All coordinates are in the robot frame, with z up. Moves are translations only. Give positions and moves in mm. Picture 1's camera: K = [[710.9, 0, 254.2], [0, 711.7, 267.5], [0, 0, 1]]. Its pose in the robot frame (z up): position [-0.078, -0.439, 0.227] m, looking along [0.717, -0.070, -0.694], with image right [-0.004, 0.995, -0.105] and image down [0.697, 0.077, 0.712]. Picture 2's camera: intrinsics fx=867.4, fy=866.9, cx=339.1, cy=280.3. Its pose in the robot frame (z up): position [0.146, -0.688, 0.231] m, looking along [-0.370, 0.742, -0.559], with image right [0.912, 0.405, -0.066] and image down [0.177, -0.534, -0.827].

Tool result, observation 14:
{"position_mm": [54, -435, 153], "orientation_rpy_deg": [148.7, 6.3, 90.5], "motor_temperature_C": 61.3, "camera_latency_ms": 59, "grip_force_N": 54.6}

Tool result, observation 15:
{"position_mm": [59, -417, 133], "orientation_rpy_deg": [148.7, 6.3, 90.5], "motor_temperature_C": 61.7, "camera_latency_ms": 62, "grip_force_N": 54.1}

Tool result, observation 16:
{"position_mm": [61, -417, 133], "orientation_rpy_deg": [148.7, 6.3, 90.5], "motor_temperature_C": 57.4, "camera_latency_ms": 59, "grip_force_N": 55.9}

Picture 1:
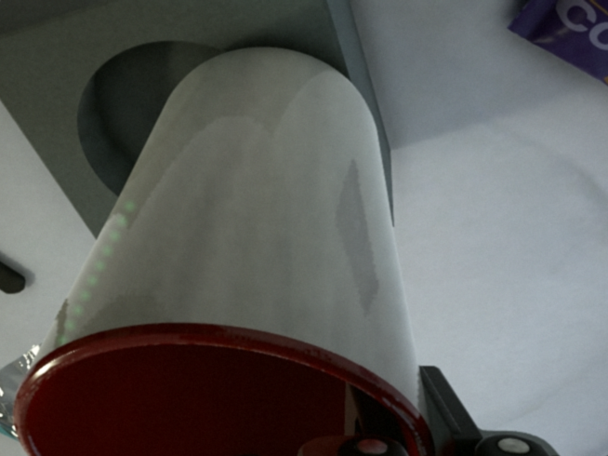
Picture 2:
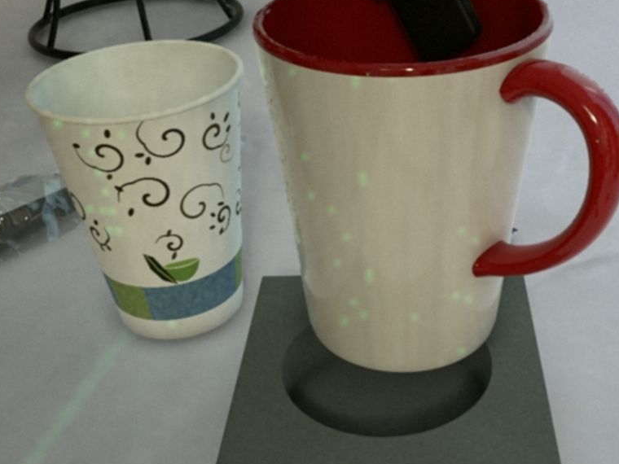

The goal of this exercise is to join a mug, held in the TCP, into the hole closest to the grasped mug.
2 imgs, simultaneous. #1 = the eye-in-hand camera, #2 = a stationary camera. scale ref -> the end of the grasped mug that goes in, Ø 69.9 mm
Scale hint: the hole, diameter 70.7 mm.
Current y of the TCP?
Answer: -417 mm
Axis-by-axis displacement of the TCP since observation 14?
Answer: [7, 18, -20]
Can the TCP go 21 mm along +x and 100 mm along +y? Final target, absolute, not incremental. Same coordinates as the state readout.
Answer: [82, -317, 133]
